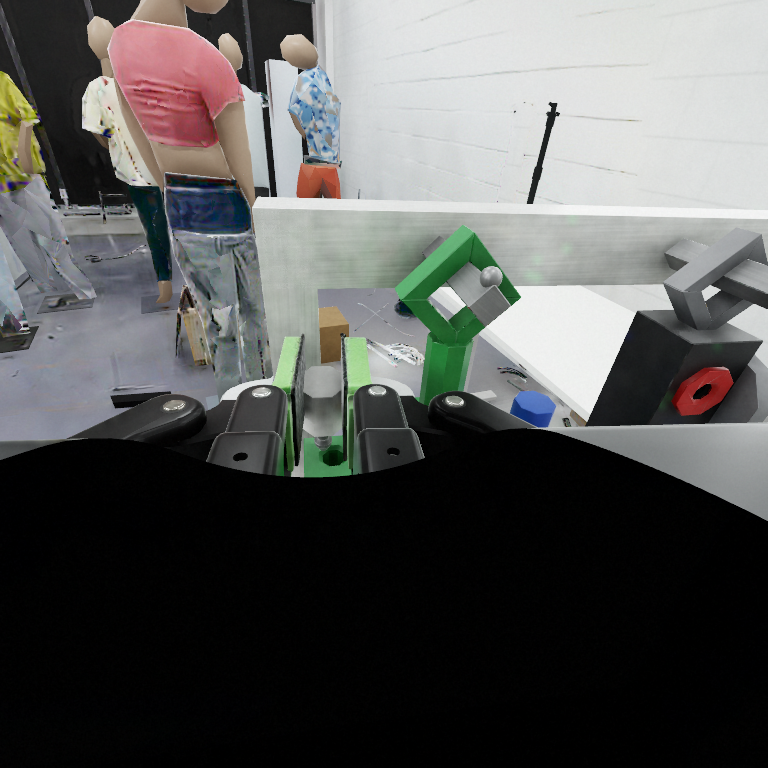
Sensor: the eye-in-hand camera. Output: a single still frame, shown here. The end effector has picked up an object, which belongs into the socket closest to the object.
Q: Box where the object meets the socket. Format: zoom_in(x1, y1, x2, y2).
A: zoom_in(270, 380, 380, 490)
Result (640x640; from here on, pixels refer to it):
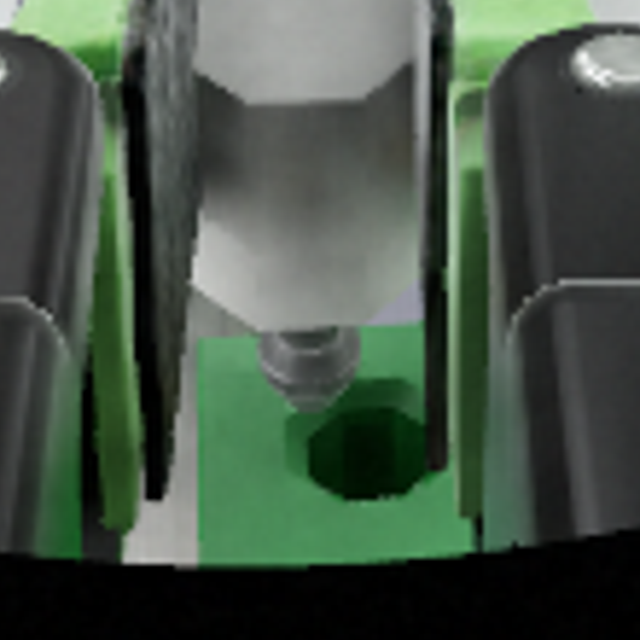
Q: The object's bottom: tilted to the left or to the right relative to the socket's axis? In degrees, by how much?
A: Left, 0.9°
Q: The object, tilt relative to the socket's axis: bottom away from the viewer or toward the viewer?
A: Away
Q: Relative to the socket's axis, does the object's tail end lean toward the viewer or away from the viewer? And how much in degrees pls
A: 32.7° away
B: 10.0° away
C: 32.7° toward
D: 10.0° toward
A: D
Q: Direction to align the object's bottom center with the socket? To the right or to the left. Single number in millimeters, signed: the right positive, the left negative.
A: +4.1
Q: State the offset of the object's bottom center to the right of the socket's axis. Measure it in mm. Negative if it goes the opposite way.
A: -4.1
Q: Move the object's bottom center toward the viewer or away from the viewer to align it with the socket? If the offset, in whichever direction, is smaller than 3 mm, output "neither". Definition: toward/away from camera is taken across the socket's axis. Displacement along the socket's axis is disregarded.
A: neither
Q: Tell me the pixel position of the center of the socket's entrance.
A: (370, 438)
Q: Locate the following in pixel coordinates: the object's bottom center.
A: (310, 393)
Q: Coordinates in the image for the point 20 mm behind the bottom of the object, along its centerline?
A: (306, 205)
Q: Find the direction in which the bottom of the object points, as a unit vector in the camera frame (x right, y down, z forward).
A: [-0.09, 0.71, 0.69]
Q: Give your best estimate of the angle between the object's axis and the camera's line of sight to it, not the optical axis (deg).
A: 36.5°
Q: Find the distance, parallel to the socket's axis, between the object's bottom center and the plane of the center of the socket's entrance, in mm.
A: 2.8 mm
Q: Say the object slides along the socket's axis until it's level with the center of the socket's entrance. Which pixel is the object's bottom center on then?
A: (312, 422)
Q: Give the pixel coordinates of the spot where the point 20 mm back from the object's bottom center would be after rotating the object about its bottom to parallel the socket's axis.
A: (300, 168)
